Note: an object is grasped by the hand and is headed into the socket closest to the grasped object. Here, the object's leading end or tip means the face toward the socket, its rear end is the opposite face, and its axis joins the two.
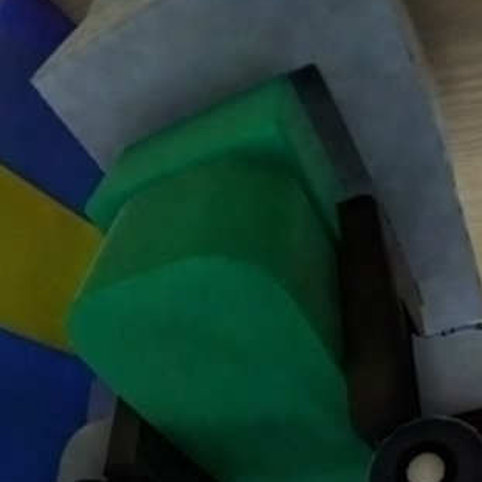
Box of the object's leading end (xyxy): [121, 71, 409, 370]
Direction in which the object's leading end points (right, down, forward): [0.07, -0.60, 0.80]
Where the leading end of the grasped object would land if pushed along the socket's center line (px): (282, 236)
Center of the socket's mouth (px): (303, 236)
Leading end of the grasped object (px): (282, 253)
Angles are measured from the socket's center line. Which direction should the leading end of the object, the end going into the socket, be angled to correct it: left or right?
left
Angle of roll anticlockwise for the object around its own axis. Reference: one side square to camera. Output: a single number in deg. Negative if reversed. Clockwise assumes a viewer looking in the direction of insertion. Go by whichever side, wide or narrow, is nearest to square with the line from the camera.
29.3
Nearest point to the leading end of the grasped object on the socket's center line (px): (304, 253)
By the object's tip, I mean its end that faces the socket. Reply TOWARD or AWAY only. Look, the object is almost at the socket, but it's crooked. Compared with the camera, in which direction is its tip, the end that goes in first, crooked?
AWAY
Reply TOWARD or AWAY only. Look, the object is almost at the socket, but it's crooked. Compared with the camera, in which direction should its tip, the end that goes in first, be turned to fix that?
TOWARD
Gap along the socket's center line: 4.7 mm
